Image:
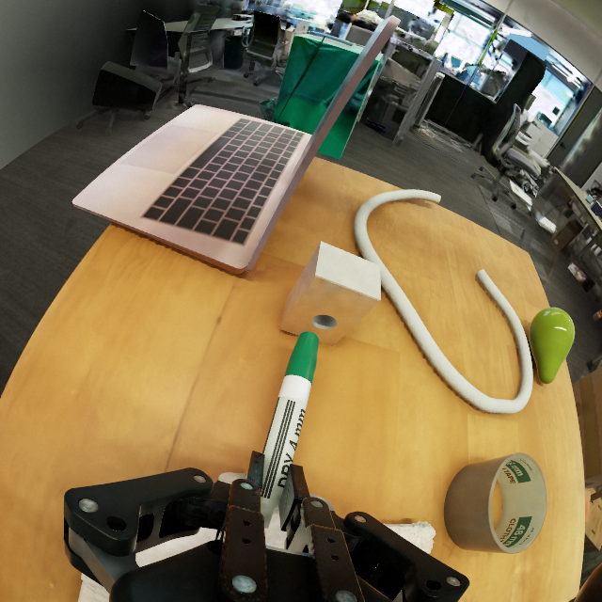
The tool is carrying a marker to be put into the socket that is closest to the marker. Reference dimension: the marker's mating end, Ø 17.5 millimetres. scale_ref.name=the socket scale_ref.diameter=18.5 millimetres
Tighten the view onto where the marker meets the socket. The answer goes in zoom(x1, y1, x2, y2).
zoom(220, 260, 390, 430)
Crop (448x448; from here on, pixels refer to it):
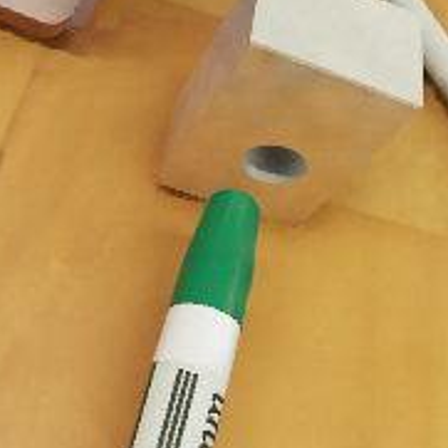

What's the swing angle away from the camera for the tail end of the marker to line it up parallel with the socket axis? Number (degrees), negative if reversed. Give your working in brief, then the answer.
If it were straight, the marker would be seen about 59° from end-on
It's seen about 58° from end-on
Its tail end leans 59 - 58 = 1° towards the camera, so its leading end points away from the camera
=> +1

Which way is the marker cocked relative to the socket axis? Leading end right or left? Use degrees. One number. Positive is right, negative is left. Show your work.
Leading end at (235,201)
50 mm back along its center line: (183,383)
If it were straight, that would be at (204,389)
The difference has a component of 21.8 px left
At about 4.51 px/mm, that's 21.8 / 4.51 = 4.8 mm
Its tail end leans asin(4.8 / 50) = 6° that way, so its leading end points right
=> +6

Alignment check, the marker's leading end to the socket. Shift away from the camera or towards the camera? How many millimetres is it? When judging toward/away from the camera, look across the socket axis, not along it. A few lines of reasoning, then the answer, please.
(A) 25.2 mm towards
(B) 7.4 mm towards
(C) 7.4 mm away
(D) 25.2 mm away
Leading end at (235,201), socket at (274,165)
Gap along the axis ≈ 17.5 mm
Pushed straight in, it lands at (244,145)
Its miss has a component of 15.7 px towards the camera
Scale that way ≈ 2.11 px/mm
Offset = 15.7 / 2.11 = 7.4 mm
=> C

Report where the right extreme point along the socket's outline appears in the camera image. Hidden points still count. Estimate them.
(308,170)

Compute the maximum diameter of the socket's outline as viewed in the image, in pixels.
68

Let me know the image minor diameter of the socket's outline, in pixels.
38

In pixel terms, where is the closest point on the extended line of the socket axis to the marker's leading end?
(266,220)
